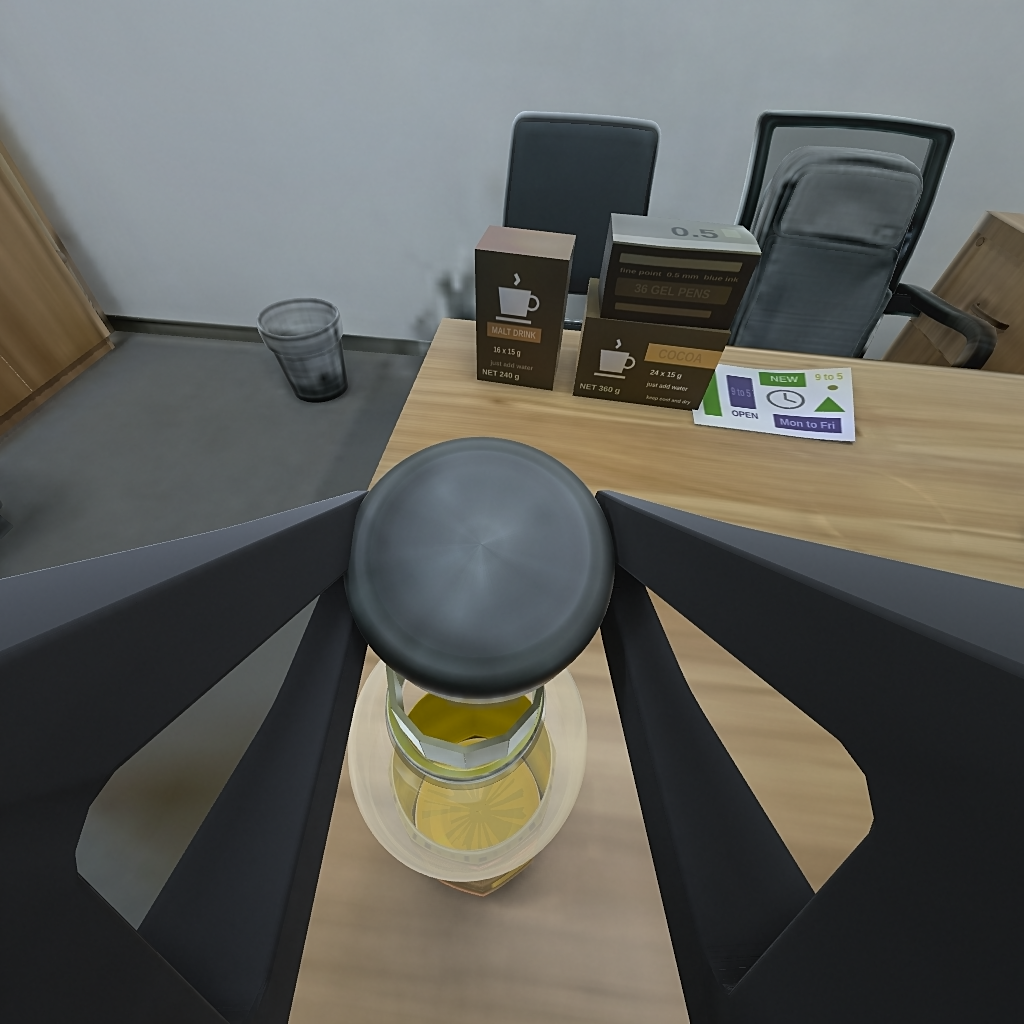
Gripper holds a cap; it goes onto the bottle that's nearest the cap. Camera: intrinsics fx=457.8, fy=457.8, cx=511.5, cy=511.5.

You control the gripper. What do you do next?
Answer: Swing the cap's tail end 16° farther from the camera, pivoting on its bottom. Shift the cap 0.37 cm left and 0.41 cm closer to the camera. Then slide it straight on.
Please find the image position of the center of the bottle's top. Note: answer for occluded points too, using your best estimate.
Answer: (467, 664)
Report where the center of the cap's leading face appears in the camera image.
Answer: (482, 579)
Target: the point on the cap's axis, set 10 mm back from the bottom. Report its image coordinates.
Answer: (481, 561)
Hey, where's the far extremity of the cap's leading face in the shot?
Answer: (476, 478)
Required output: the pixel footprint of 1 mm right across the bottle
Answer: 4.5
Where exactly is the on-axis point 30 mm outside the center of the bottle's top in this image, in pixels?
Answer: (462, 597)
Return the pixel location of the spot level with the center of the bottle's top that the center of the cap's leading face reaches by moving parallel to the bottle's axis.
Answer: (483, 646)
